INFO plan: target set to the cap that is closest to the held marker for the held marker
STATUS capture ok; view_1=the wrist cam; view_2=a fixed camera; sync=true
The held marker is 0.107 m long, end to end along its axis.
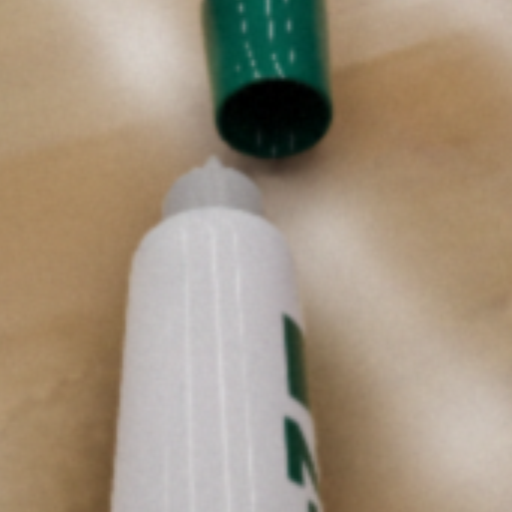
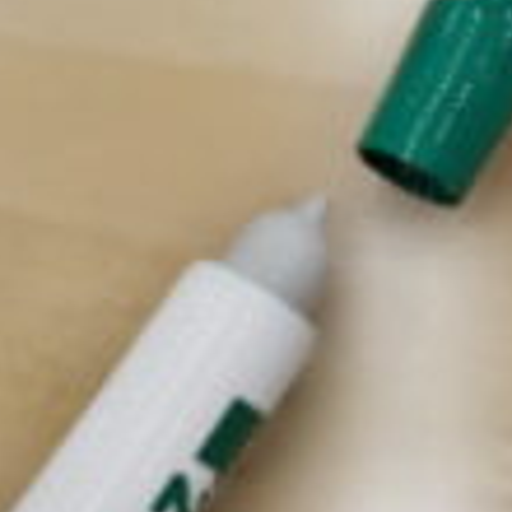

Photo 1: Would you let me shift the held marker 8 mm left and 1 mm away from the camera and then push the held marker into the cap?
No. That move goes the wrong way. Tilt the held marker's back end 4.1 degrees away from the camera, pivoting on its leading end. Move the held marker 8 mm right and 1 mm away from the camera. Then guide it straight in.
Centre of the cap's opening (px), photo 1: [274, 119]
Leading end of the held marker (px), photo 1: [213, 159]
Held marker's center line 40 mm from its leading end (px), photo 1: [217, 481]
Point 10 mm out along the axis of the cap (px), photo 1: [280, 180]
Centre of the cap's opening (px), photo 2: [407, 177]
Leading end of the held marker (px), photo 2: [325, 195]
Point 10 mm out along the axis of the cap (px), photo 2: [366, 247]
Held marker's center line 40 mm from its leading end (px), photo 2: [141, 466]
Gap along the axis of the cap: 7 mm
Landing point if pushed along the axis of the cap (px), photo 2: [352, 150]
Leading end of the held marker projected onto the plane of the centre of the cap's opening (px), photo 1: [212, 119]
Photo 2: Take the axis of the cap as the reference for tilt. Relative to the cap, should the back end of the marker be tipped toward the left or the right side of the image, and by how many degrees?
Toward the right side, 1.9 degrees
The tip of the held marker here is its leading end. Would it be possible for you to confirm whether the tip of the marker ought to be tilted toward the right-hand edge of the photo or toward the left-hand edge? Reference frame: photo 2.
It ought to be tilted toward the left-hand edge.
